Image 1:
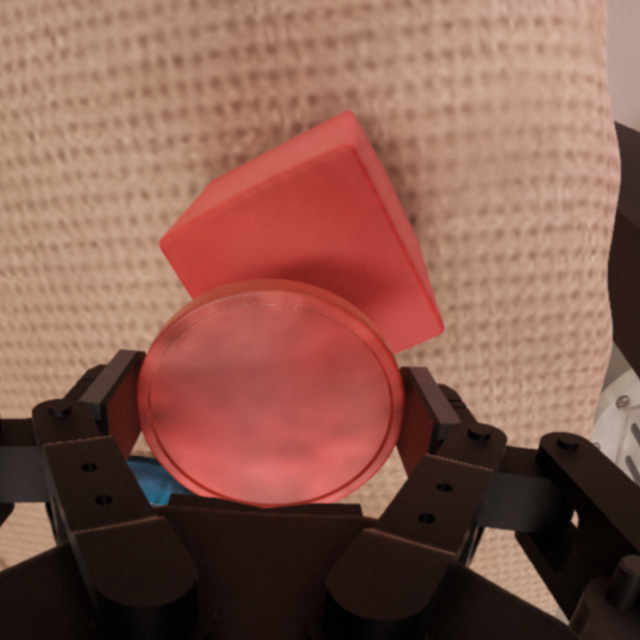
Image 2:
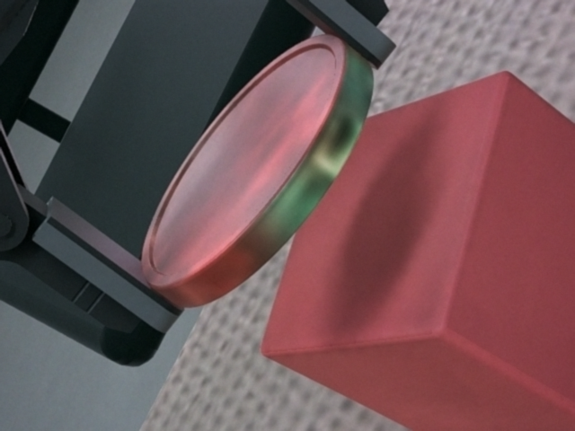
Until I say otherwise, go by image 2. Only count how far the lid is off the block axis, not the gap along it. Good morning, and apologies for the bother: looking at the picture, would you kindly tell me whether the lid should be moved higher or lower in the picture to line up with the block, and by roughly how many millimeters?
Higher, by 5 mm
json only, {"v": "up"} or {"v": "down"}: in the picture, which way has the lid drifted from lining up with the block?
{"v": "down"}
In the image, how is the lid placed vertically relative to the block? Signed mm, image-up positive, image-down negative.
-5 mm
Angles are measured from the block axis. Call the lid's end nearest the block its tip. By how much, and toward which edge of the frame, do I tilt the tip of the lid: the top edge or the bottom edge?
6° toward the top edge
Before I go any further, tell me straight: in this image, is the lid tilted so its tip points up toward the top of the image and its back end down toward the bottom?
No
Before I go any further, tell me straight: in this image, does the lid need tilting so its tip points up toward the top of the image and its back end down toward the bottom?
Yes
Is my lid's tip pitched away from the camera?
No.
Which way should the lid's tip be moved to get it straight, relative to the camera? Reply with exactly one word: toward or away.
away
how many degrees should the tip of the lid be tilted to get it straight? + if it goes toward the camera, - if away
-7°
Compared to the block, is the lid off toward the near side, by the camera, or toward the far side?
Toward the near side, 14 mm.
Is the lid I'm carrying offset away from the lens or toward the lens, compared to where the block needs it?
It's offset toward the lens.
